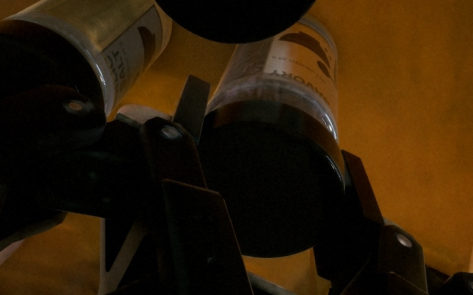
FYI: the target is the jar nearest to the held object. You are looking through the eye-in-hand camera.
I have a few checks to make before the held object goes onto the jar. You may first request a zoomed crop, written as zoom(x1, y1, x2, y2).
zoom(150, 0, 440, 290)
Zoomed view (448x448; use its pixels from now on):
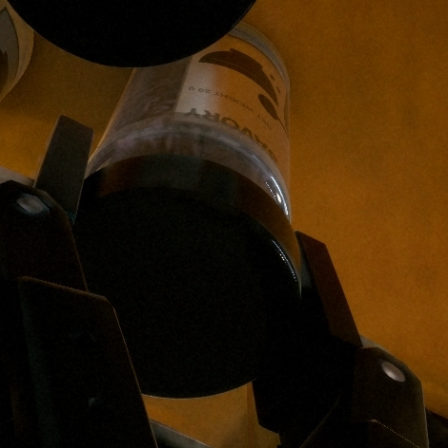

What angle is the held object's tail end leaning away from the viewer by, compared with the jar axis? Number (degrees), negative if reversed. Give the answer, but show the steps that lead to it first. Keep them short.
If it were straight, the held object would be seen about 35° from end-on
It's seen about 37° from end-on
Its tail end leans 37 - 35 = 2° away from the viewer, so its leading end points toward the viewer
So: 2

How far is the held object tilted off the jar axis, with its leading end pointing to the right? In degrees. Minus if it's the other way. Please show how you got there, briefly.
Leading end at (172, 263)
10 mm back along its center line: (165, 298)
If it were straight, that would be at (164, 296)
The difference has a component of 1.0 px to the right
At about 5.93 px/mm, that's 1.0 / 5.93 = 0.2 mm
Its tail end leans asin(0.2 / 10) = 1° that way, so its leading end points to the left
So: -1

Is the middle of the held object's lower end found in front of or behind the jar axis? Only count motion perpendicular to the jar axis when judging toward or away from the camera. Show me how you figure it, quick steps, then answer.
Leading end at (172, 263), jar at (178, 229)
Gap along the axis ≈ 14.9 mm
Pushed straight on, it lands at (181, 221)
Its miss has a component of 8.3 px toward the viewer
Scale that way ≈ 4.29 px/mm
Offset = 8.3 / 4.29 = 1.9 mm
So: In front

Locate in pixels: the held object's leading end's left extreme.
(50, 237)

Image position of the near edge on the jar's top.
(200, 130)

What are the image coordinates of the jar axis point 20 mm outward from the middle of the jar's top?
(164, 288)
